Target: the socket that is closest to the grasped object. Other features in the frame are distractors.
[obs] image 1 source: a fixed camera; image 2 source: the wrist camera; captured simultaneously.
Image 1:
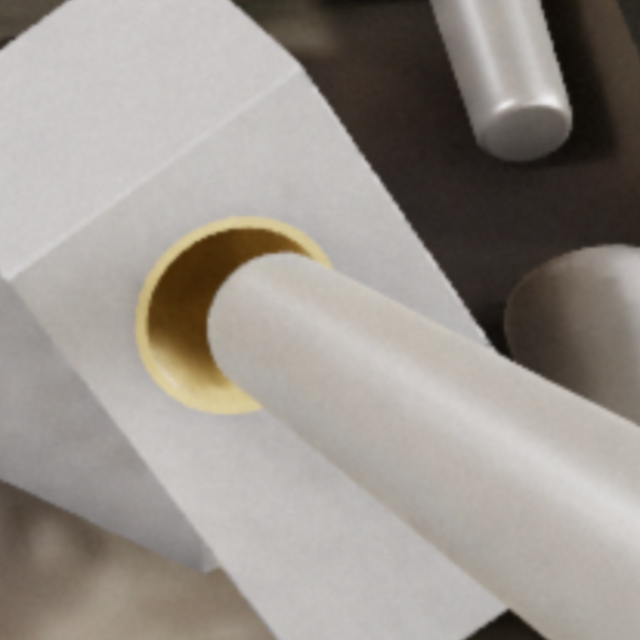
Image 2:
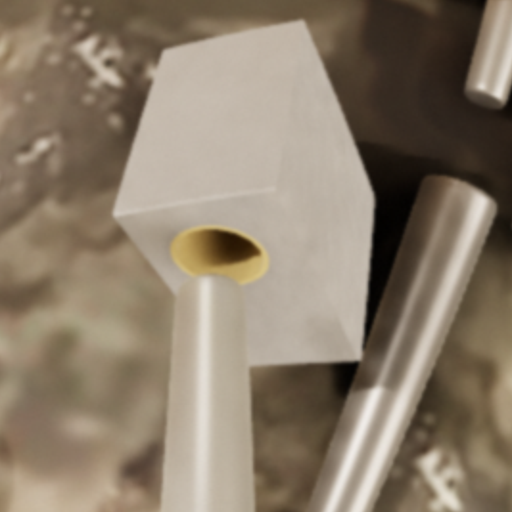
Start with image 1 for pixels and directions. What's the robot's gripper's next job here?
Tilt the grasped object's tail end 8° to the left and 5° toward the bottom of the picture, pivoting on its leading end. Move the grasped object 3 mm toward the bottom of the picture. Then push it straight in.
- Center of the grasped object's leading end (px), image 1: (269, 319)
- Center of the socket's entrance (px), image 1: (238, 316)
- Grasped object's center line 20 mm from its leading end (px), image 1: (398, 403)
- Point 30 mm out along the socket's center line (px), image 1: (366, 481)
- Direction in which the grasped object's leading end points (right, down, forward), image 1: [-0.26, -0.23, 0.94]
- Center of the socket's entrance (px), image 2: (219, 256)
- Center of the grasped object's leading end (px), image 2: (211, 291)
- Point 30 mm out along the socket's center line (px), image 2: (187, 419)
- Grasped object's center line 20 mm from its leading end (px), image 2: (209, 404)
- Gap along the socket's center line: 10 mm
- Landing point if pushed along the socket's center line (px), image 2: (220, 243)
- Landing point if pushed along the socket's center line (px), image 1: (233, 273)
